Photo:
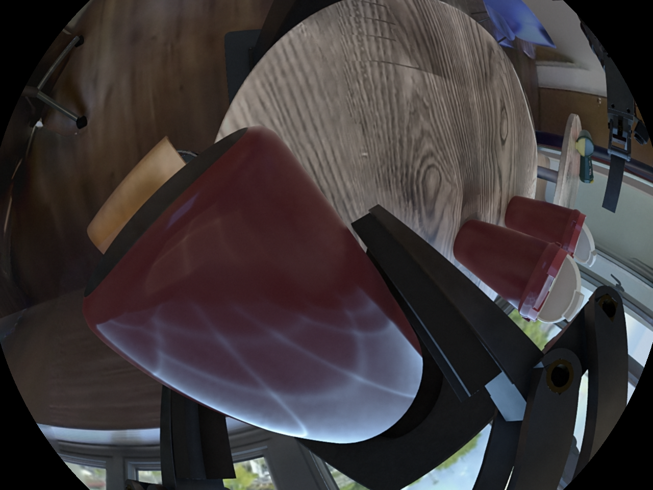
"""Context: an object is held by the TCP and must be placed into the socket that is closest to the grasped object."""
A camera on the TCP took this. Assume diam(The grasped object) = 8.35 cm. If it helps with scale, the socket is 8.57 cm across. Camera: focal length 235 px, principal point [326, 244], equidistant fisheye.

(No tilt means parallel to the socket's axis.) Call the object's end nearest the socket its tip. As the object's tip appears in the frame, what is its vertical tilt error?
Tip tilted down
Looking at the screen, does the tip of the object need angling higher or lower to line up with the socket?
Higher
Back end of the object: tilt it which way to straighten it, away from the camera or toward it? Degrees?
Away from the camera, 12°
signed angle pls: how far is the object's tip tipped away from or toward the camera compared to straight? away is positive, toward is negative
+12°
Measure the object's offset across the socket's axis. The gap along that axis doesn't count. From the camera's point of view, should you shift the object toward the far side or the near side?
The near side
